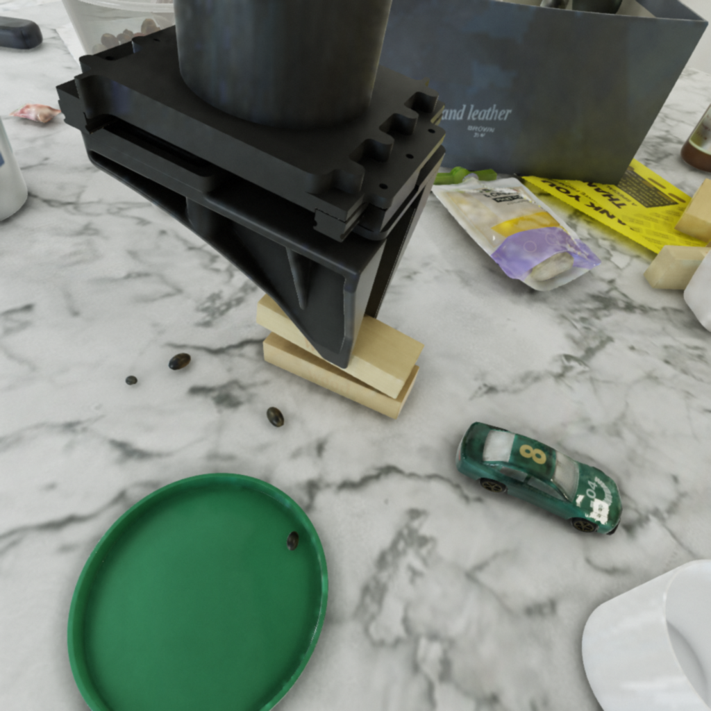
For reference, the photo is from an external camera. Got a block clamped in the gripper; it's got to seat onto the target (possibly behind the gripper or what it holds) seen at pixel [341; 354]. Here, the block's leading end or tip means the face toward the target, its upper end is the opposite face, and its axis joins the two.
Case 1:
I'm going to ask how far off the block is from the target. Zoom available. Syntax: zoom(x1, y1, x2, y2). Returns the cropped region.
zoom(160, 160, 460, 460)
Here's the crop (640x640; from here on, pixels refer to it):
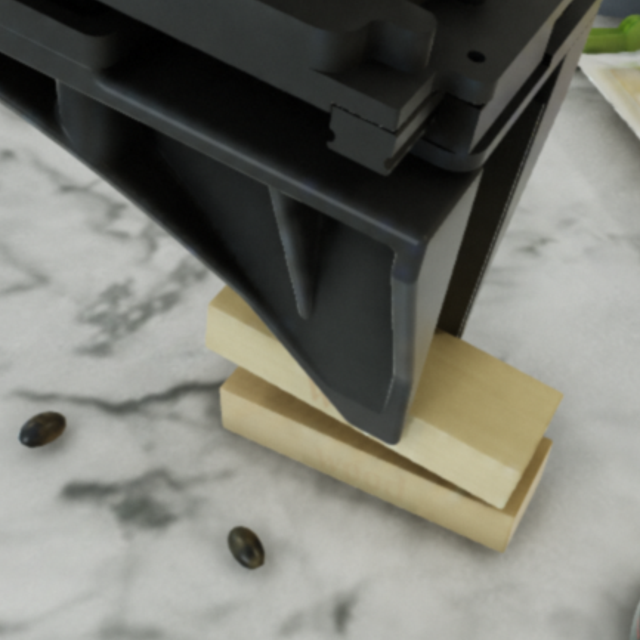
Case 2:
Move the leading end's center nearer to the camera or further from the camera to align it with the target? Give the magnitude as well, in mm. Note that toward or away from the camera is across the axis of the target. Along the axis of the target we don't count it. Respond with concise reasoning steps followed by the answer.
Leading end at x=376, y=389, target at x=386, y=413
Gap along the axis ≈ 8.2 mm
Pushed straight on, it lands at x=374, y=413
Its miss has a component of 0.8 px nearer to the camera
Scale that way ≈ 3.32 px/mm
Offset = 0.8 / 3.32 = 0.2 mm
So: 0.2 mm further
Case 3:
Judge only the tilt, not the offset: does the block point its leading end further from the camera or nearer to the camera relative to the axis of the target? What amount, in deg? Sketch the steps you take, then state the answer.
If it were straight, the block would be seen about 41° from end-on
It's seen about 38° from end-on
Its upper end leans 41 - 38 = 3° nearer to the camera, so its leading end points further from the camera
So: 3 deg further
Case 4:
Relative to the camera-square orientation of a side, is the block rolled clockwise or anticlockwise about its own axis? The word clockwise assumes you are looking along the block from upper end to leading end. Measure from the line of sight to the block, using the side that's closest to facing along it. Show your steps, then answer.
Across its leading end, its midline runs from x=235, y=312 to x=523, y=469
Square to the camera, that would run from x=216, y=340 to x=533, y=438
So it's rolled about 14° clockwise
So: clockwise
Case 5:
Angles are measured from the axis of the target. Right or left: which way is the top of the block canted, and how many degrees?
Right, 7 degrees
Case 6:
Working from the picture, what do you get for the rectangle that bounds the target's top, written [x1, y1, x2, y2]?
[216, 320, 555, 520]
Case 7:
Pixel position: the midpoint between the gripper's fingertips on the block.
x=396, y=391
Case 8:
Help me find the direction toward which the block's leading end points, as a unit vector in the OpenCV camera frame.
[-0.21, 0.56, 0.80]
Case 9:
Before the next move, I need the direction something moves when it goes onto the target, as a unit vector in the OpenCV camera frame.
[-0.10, 0.64, 0.76]
